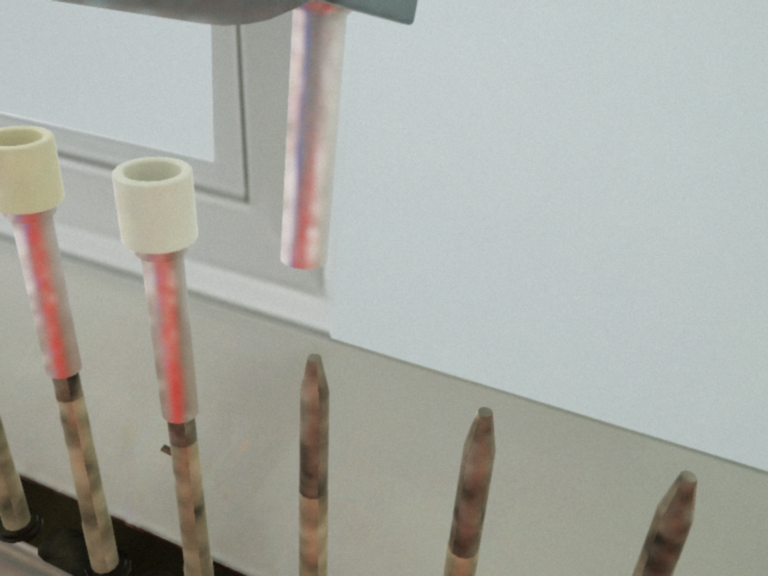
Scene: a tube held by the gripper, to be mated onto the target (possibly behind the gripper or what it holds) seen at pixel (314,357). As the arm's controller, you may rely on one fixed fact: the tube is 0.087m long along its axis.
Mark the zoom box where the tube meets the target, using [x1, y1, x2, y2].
[120, 150, 450, 480]
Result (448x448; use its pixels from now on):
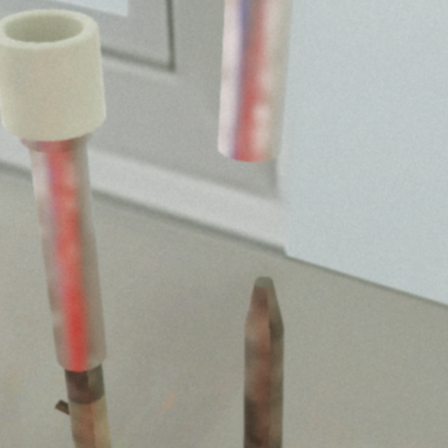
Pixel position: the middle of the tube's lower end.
(249, 148)
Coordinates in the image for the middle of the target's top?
(264, 281)
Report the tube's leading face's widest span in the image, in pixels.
64 px
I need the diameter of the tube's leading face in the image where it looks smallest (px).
25 px
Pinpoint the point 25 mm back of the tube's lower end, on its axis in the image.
(257, 21)
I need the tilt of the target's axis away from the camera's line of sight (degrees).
54°
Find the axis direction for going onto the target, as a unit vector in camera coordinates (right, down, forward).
[-0.05, 0.86, 0.51]
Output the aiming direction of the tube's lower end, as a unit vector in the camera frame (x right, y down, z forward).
[-0.11, 0.90, 0.43]
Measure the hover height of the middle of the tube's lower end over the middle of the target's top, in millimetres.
34 mm
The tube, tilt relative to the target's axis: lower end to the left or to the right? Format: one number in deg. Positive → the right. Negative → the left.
-3
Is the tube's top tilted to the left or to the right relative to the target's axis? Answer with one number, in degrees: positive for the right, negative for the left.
+3
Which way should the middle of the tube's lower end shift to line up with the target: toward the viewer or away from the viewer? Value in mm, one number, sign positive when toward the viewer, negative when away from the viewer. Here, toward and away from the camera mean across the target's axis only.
-4
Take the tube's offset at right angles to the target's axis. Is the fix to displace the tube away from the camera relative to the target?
Yes
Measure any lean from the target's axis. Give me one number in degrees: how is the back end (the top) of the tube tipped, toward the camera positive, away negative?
-5°
